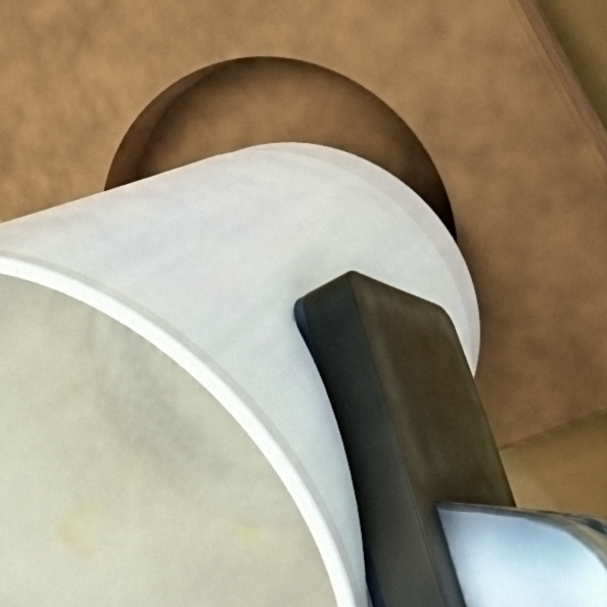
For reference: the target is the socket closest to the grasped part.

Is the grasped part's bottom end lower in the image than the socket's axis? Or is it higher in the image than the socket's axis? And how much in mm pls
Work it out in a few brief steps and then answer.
Leading end at (298, 321), socket at (264, 255)
Gap along the axis ≈ 3.3 mm
Pushed straight in, it lands at (304, 315)
Its miss has a component of 54.7 px toward the bottom of the picture
Scale that way ≈ 5.25 px/mm
Offset = 54.7 / 5.25 = 10.4 mm
Final answer: 10.4 mm lower
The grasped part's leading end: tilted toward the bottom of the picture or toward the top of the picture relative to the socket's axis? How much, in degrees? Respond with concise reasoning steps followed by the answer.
Leading end at (298, 321)
50 mm back along its center line: (170, 445)
If it were straight, that would be at (175, 441)
The difference has a component of 5.4 px toward the bottom of the picture
At about 6.68 px/mm, that's 5.4 / 6.68 = 0.8 mm
Its back end leans asin(0.8 / 50) = 1° that way, so its leading end points toward the top of the picture
Final answer: 1 degree up
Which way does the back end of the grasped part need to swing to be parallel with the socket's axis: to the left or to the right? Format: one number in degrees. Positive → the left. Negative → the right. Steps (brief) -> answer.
Leading end at (298, 321)
50 mm back along its center line: (170, 445)
If it were straight, that would be at (175, 441)
The difference has a component of 5.0 px to the left
At about 6.92 px/mm, that's 5.0 / 6.92 = 0.7 mm
Its back end leans asin(0.7 / 50) = 1° that way, so its leading end points to the right
Final answer: -1
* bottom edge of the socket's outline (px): (261, 424)
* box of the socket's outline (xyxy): [101, 56, 457, 426]
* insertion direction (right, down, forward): [0.40, -0.35, 0.85]
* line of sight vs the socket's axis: 26 degrees
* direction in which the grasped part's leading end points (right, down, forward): [0.42, -0.36, 0.83]
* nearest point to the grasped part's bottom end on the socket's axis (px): (258, 259)
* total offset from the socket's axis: 13.1 mm
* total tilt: 1 degree
